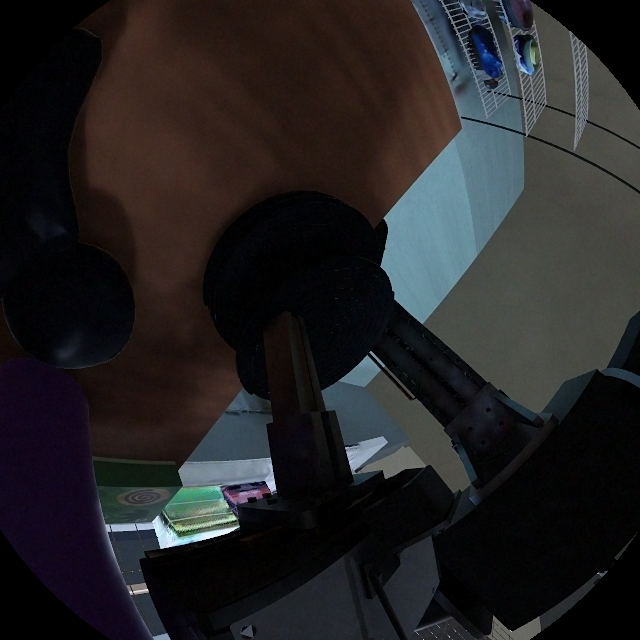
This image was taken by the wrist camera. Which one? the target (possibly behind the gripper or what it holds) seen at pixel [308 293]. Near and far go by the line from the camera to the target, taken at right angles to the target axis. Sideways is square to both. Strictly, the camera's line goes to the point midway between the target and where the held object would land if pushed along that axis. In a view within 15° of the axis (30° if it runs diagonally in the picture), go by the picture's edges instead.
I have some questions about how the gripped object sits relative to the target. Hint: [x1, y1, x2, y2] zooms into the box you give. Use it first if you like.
[160, 180, 480, 500]
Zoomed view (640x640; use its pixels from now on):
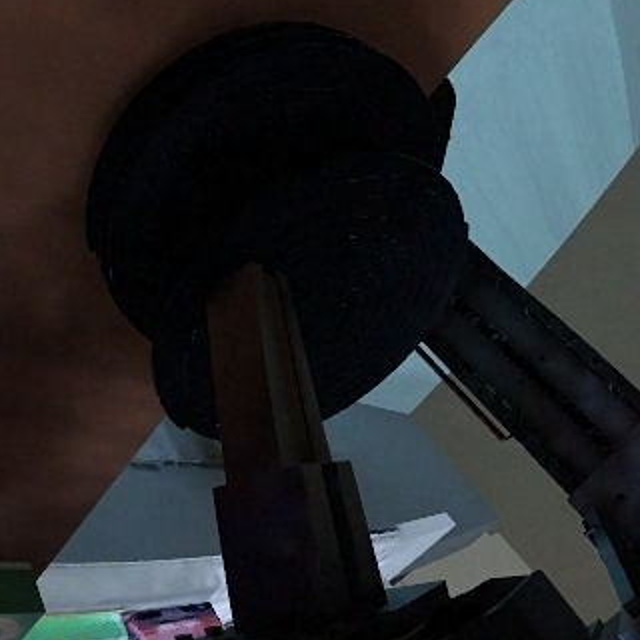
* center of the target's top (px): (297, 226)
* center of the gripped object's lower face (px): (326, 317)
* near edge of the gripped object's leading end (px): (227, 218)
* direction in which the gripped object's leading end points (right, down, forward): [-0.53, -0.60, 0.60]
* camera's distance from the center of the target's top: 16.6 cm
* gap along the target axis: 18.0 mm
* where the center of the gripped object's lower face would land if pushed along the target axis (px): (298, 284)
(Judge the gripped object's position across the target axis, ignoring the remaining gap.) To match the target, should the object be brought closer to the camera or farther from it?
Closer
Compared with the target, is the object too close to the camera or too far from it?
Too far
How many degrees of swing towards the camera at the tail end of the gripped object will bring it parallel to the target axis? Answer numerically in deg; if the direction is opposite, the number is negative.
0.8
